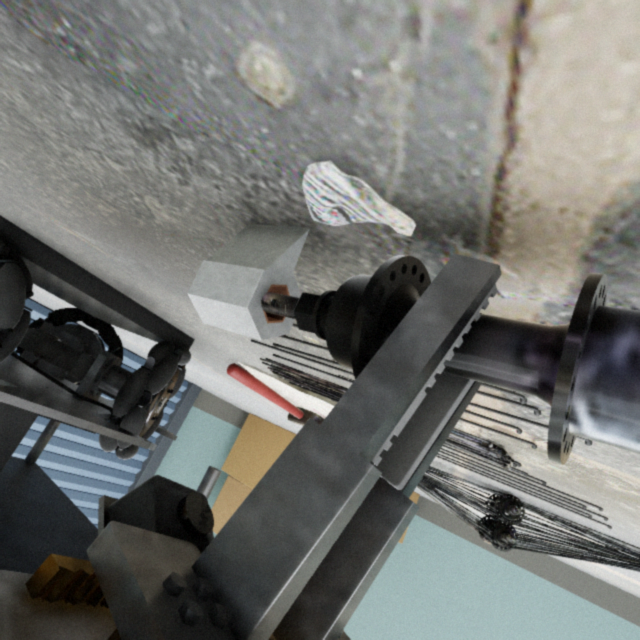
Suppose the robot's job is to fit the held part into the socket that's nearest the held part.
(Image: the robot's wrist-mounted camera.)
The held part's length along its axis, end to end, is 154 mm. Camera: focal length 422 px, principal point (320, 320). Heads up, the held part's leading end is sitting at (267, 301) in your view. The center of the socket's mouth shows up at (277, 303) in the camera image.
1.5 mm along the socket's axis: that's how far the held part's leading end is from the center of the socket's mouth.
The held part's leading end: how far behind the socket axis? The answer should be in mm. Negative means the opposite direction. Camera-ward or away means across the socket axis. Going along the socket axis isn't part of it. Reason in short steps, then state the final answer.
Leading end at (267, 301), socket at (277, 303)
Gap along the axis ≈ 1.5 mm
Pushed straight in, it lands at (264, 301)
Its miss has a component of 13.2 px toward the viewer
Scale that way ≈ 1.85 px/mm
Offset = 13.2 / 1.85 = 7.1 mm
So: -7.1

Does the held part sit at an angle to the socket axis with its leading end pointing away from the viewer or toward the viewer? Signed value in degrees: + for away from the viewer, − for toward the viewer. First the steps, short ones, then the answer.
If it were straight, the held part would be seen about 46° from end-on
It's seen about 45° from end-on
Its rear end leans 46 - 45 = 1° toward the viewer, so its leading end points away from the viewer
So: 1

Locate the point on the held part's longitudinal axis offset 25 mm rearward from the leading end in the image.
(319, 313)

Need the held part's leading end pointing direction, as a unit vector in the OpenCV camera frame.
[-0.77, -0.18, 0.61]

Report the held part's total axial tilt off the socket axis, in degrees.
1
